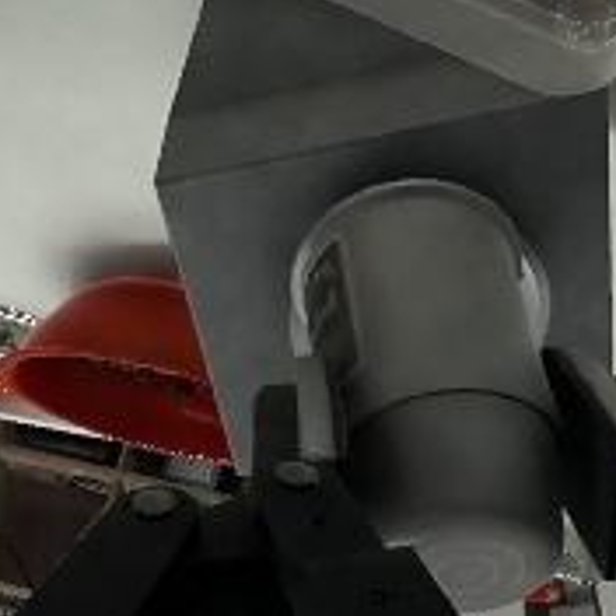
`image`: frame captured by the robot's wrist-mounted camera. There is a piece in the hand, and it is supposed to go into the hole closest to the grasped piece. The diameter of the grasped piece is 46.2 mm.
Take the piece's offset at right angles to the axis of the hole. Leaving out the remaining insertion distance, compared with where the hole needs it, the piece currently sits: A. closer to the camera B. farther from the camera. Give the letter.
A
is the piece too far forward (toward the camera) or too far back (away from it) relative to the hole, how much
too far forward, 15.4 mm
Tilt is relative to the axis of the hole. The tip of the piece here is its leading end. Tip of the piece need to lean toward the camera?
No
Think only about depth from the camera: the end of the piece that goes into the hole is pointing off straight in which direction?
Toward the camera
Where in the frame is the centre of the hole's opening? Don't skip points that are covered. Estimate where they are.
(418, 321)
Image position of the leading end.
(403, 272)
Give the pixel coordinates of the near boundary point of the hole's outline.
(389, 219)
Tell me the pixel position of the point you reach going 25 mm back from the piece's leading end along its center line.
(422, 357)
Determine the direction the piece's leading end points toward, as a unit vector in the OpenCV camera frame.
[0.01, -0.67, 0.74]
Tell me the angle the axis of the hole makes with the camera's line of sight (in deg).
32
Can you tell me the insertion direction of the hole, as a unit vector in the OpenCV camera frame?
[0.04, -0.52, 0.85]
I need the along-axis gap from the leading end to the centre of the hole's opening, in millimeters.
5.1
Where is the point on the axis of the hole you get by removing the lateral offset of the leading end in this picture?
(421, 333)
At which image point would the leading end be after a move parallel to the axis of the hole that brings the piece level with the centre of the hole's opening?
(400, 261)
